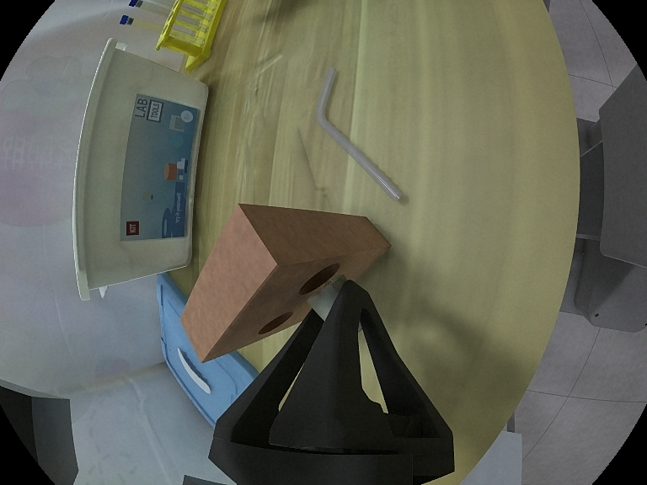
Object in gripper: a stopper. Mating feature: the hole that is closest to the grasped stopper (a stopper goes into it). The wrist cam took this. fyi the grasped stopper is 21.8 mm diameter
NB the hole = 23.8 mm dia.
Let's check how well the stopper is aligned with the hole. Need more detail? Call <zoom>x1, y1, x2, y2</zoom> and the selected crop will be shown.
<zoom>270, 230, 370, 330</zoom>
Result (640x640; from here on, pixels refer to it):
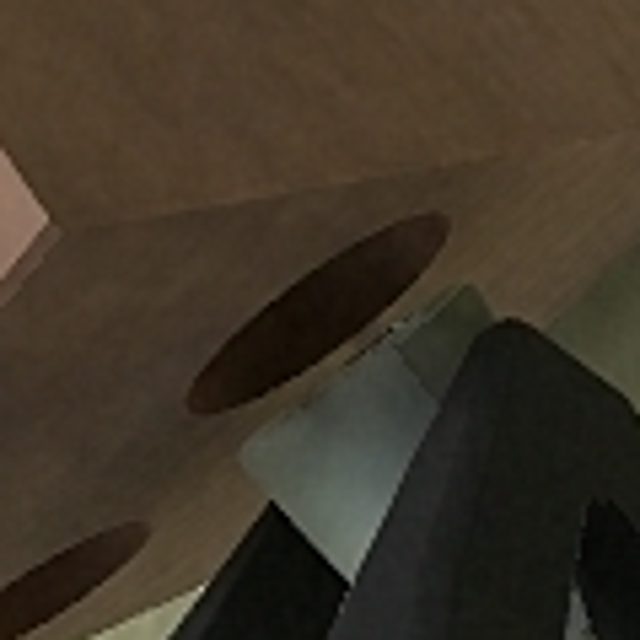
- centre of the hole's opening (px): (320, 317)
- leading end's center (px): (349, 363)
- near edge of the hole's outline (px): (295, 283)
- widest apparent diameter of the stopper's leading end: 293 px
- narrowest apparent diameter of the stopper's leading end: 11 px
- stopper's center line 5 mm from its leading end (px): (390, 416)
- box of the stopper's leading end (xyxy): [232, 273, 465, 452]
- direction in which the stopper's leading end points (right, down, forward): [-0.61, -0.78, 0.10]
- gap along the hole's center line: 3.5 mm
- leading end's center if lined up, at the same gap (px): (349, 355)
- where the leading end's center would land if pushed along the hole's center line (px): (321, 326)
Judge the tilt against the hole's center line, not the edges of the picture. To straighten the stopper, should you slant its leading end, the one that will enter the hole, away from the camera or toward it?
away
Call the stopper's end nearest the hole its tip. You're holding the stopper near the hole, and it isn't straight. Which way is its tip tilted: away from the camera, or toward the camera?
toward
